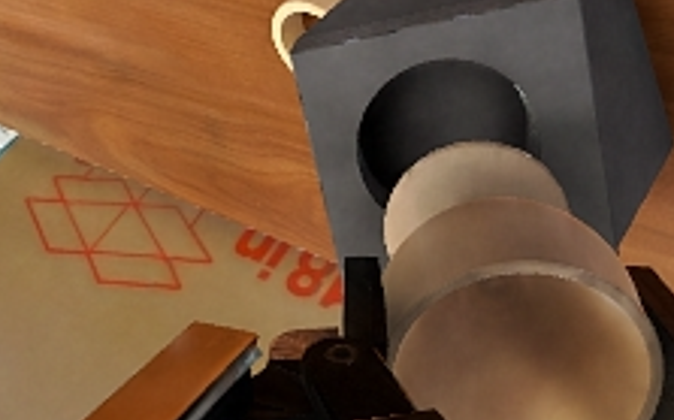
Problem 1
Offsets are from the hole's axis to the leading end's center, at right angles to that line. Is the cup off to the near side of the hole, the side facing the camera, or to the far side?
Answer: far
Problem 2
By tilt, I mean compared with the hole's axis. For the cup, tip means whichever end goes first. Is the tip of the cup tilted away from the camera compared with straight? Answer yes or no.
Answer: no
